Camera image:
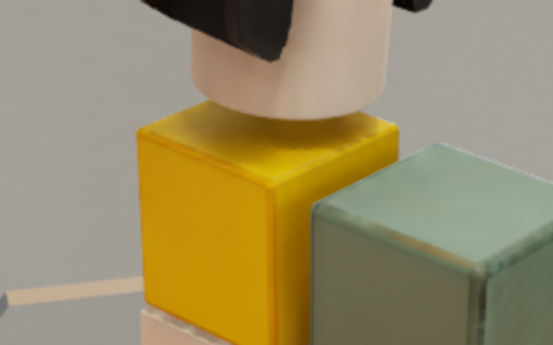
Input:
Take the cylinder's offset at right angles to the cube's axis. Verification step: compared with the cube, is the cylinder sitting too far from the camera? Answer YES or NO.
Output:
YES
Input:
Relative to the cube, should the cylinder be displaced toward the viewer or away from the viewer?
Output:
Toward the viewer
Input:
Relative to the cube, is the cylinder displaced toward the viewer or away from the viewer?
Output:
Away from the viewer
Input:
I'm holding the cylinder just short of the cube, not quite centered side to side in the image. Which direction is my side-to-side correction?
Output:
Leftward.
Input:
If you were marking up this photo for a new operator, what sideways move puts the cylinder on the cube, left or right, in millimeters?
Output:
Left, 2.8 mm
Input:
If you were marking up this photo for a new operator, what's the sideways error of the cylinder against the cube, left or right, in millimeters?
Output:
Right, 2.8 mm
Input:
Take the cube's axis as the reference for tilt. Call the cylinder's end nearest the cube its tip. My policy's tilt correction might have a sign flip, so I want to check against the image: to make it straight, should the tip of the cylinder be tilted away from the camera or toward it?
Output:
The tip should be tilted toward the camera.
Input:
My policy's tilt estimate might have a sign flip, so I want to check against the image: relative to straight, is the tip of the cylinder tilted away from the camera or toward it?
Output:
The tip is tilted away from the camera.
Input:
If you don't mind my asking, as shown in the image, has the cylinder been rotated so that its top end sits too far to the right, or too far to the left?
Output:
Its top end sits 3° too far to the right.
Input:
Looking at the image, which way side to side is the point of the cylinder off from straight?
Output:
Left
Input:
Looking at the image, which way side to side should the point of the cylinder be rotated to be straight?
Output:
Right
